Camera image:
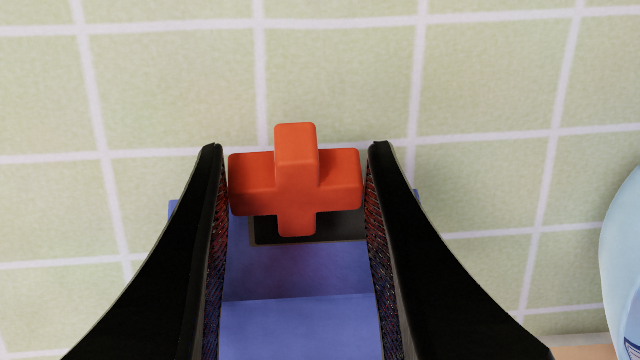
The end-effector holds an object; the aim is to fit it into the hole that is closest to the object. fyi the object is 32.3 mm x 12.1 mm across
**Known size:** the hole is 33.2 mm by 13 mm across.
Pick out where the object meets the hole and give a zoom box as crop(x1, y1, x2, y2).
crop(130, 30, 410, 310)
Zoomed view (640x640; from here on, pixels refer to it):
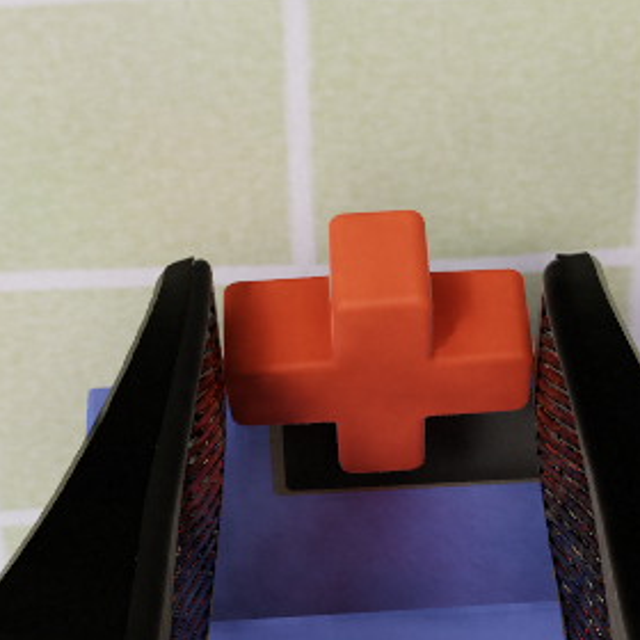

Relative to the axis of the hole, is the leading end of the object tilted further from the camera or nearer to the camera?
further

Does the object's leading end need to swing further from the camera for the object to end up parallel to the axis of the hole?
no

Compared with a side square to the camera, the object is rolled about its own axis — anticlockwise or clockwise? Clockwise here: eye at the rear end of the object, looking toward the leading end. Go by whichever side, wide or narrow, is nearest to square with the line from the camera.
anticlockwise

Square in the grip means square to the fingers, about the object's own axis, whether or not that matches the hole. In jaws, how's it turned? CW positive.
-2°

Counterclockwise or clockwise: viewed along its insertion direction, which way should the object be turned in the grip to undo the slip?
It should be turned clockwise in the grip.

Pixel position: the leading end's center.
(379, 429)

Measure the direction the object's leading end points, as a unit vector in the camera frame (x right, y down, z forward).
[-0.03, 0.57, 0.82]

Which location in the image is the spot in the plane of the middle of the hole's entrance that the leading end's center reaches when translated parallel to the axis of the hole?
(379, 437)
